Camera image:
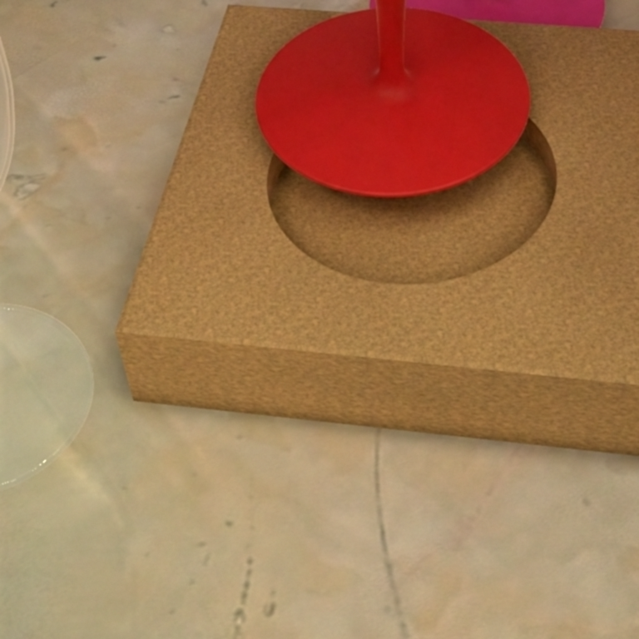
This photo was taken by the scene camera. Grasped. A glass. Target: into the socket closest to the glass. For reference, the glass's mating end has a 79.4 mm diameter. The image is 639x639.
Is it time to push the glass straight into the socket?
No. Shift the glass 4.3 mm right and 25.9 mm to the near side. Then slide it straight in.
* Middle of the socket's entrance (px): (410, 175)
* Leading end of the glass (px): (392, 99)
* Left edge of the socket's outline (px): (266, 182)
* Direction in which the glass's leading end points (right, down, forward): [0.05, 0.64, 0.77]
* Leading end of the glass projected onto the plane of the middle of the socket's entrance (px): (392, 113)
